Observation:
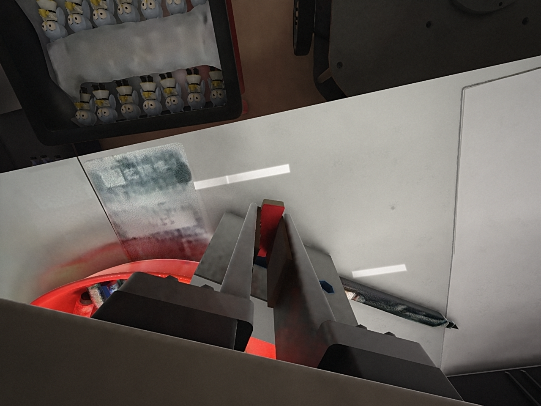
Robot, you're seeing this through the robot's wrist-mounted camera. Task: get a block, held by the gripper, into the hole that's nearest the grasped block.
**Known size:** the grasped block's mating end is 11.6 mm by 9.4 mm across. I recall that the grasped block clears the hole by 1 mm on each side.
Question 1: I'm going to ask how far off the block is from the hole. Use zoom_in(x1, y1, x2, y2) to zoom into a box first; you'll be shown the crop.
zoom_in(200, 160, 320, 280)
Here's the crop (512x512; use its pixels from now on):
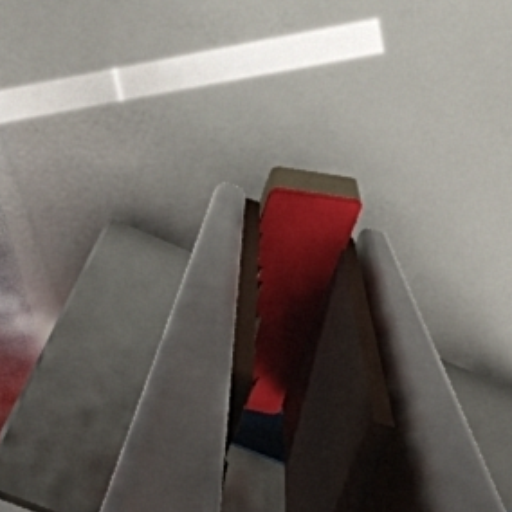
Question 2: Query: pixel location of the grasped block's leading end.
(239, 391)
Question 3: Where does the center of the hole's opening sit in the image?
(257, 427)
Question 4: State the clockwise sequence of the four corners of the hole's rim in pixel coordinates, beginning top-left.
(218, 388), (300, 421), (299, 469), (210, 433)
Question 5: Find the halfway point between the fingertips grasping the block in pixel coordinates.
(273, 295)
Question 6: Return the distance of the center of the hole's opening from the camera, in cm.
14.6 cm
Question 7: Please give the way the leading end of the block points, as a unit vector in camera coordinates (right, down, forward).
[-0.31, 0.89, 0.32]
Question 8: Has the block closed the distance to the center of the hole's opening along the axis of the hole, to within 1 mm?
no
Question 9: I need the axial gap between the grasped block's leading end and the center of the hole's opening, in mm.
5 mm
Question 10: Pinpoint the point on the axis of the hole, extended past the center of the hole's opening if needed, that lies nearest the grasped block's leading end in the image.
(272, 398)
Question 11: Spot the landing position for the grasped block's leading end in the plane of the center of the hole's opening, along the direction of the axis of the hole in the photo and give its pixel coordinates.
(223, 420)
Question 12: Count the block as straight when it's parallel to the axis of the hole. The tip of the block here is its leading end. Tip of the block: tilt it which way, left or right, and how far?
7° to the left
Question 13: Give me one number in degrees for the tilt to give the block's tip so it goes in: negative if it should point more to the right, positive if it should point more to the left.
+7°
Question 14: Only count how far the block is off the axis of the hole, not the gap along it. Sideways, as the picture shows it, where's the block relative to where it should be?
Too far left
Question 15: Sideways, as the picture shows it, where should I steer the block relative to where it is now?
Further right
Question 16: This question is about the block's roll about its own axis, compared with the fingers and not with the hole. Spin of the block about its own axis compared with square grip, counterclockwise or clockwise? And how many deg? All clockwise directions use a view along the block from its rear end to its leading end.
0°
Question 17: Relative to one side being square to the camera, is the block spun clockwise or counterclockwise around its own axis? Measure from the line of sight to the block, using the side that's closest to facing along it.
counterclockwise
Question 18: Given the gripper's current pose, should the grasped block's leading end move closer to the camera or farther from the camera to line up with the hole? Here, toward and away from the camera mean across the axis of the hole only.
farther
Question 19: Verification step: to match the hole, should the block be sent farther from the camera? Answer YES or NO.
YES
